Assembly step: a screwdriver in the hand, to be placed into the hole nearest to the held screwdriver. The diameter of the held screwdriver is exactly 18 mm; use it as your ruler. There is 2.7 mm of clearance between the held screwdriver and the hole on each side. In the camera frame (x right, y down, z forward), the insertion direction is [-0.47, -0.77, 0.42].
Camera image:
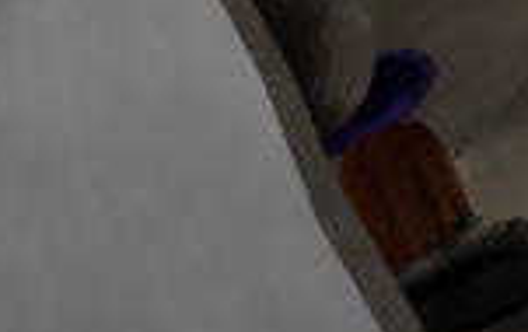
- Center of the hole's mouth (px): (356, 107)
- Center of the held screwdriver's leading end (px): (385, 147)
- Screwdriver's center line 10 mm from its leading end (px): (410, 204)
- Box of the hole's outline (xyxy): [285, 57, 424, 154]
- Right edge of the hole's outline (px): (424, 67)
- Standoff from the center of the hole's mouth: 6 mm
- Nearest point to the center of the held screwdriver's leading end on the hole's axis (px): (375, 140)
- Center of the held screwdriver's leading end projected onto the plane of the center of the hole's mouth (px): (366, 115)
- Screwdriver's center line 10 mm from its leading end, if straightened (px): (417, 200)

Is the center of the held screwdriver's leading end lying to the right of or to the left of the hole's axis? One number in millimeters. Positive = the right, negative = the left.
1

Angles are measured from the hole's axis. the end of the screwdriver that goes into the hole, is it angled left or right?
right

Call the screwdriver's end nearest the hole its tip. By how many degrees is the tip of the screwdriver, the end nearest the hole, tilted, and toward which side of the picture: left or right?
7° to the right

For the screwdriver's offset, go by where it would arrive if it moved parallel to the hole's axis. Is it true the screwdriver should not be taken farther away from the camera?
Yes

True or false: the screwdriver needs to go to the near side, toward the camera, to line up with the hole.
True
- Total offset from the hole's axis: 4 mm
